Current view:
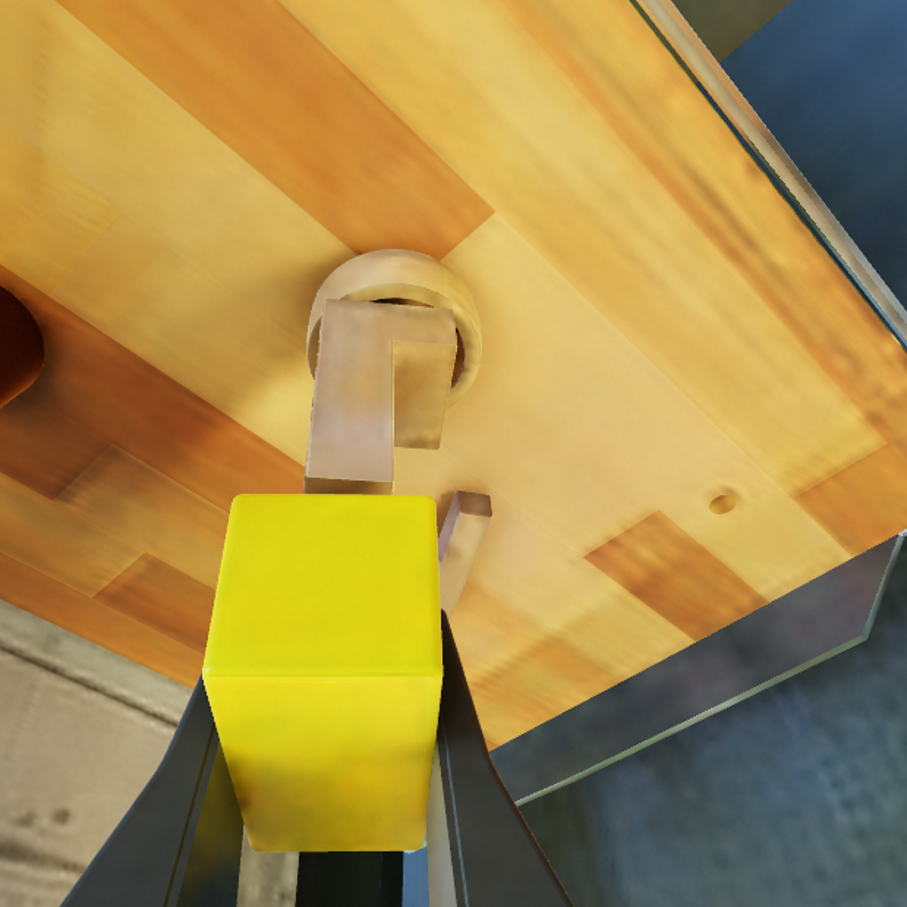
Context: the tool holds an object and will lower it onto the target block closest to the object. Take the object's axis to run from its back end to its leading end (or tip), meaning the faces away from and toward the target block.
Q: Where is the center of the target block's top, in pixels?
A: [345, 540]

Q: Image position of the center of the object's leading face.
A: [340, 605]

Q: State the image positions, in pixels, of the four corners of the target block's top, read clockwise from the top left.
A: [304, 477], [396, 482], [382, 595], [300, 592]

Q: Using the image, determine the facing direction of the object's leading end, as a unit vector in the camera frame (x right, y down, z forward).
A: [-0.02, -0.69, 0.72]

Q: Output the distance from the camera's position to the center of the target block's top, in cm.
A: 15.8 cm

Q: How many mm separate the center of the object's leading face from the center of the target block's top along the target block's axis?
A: 14 mm

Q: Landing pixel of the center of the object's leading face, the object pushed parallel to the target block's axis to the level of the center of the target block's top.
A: [343, 540]

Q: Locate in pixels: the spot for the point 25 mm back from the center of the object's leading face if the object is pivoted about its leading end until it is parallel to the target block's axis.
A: [332, 747]

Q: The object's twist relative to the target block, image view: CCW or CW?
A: CCW

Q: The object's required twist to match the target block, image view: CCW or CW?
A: CW

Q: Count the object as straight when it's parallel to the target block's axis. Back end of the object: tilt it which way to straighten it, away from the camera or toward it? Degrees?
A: Toward the camera, 6°

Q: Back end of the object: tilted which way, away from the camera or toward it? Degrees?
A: Away from the camera, 6°

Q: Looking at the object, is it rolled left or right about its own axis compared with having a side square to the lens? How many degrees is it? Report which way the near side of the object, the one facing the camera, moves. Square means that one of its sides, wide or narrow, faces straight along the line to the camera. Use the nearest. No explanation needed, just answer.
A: Left, 3°
